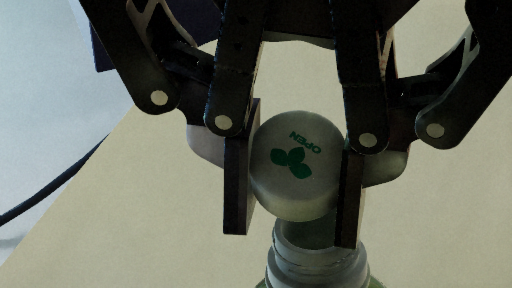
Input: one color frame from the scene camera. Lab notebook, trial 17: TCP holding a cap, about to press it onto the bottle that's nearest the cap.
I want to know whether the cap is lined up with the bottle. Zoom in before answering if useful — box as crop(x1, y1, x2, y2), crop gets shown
crop(180, 40, 400, 260)
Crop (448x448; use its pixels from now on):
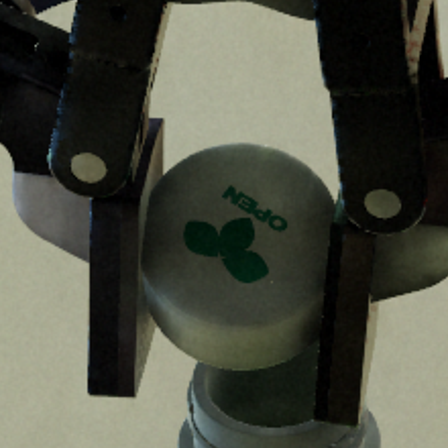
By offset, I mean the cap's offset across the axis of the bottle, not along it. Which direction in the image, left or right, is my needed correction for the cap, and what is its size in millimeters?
Right, 4.0 mm
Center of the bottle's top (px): (276, 377)
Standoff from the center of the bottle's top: 15.9 mm
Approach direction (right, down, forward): [0.06, 0.75, 0.66]
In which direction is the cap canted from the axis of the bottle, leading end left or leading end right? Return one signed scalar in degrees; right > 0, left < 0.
1
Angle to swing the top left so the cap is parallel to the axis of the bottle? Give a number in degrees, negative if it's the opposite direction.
-1
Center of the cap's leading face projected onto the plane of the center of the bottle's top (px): (248, 357)
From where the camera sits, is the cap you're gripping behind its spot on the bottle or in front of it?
Behind
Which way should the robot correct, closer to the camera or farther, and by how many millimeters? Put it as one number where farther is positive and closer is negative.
-4.7 mm
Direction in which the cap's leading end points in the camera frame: [0.06, 0.40, 0.91]
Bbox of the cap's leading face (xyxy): [143, 187, 344, 372]
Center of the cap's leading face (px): (244, 279)
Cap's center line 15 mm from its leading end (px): (239, 238)
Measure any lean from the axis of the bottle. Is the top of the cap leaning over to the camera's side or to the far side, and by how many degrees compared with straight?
To the camera's side, 25 degrees.
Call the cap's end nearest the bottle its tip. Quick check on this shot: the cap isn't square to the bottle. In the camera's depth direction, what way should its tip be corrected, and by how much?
Toward the camera, 25°
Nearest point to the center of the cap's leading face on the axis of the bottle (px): (272, 299)
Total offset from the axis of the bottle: 6.1 mm
